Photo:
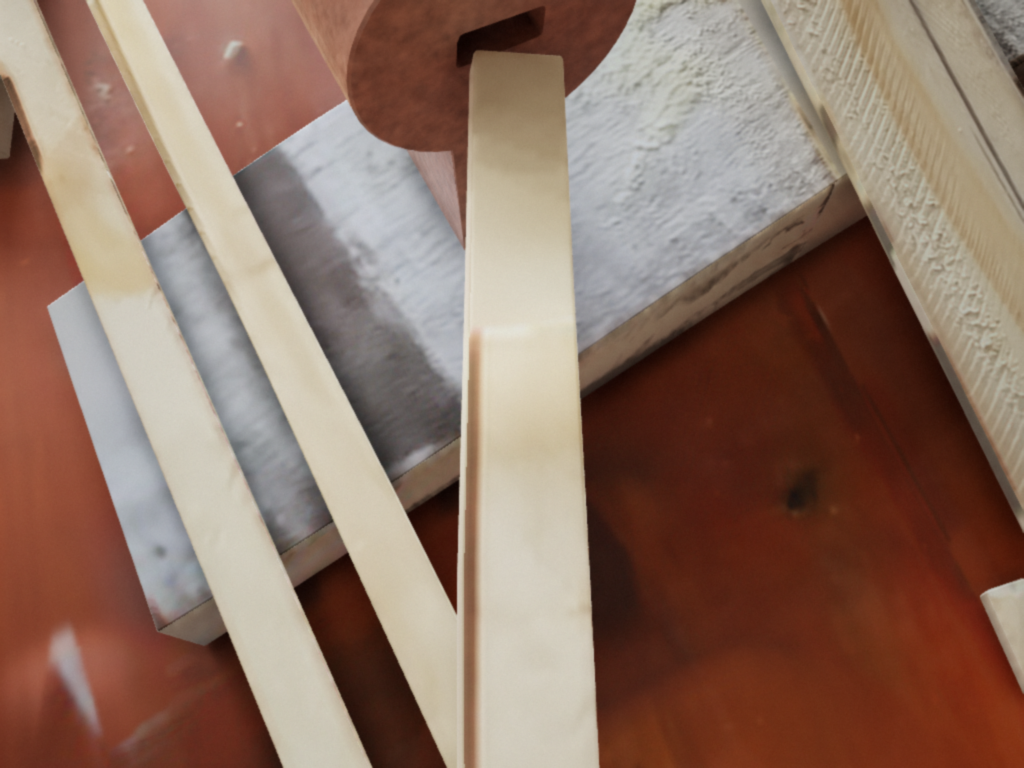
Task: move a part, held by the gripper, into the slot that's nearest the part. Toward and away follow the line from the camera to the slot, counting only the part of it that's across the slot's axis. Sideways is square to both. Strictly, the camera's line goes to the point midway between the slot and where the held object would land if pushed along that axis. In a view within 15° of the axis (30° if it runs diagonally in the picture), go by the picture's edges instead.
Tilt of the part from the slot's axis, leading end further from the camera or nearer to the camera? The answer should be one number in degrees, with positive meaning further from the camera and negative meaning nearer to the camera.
12
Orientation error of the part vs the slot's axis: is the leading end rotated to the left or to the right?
Right
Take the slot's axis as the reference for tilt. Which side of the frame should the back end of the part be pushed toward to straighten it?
Right
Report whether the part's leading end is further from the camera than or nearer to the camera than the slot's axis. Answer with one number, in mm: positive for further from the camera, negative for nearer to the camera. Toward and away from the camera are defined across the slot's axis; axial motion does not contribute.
-0.5
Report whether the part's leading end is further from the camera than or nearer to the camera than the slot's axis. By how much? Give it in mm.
0.5 mm nearer
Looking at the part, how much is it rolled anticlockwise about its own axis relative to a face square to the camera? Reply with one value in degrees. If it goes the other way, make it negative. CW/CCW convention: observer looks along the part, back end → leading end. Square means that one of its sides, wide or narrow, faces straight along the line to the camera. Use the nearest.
-10
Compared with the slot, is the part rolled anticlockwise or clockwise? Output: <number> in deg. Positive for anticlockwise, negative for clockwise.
-6
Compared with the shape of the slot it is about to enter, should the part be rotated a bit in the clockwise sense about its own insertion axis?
No
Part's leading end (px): (516, 62)
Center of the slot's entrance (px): (500, 37)
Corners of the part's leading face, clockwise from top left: (473, 45), (563, 54), (556, 78), (469, 69)
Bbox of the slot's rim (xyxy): [456, 7, 545, 66]
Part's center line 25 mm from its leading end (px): (518, 173)
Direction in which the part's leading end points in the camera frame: [-0.01, -0.90, 0.44]
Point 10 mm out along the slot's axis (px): (525, 75)
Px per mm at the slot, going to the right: 5.5
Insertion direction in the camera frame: [-0.46, -0.81, 0.37]
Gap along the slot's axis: 6.7 mm
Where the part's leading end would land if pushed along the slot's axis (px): (499, 36)
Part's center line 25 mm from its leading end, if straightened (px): (582, 163)
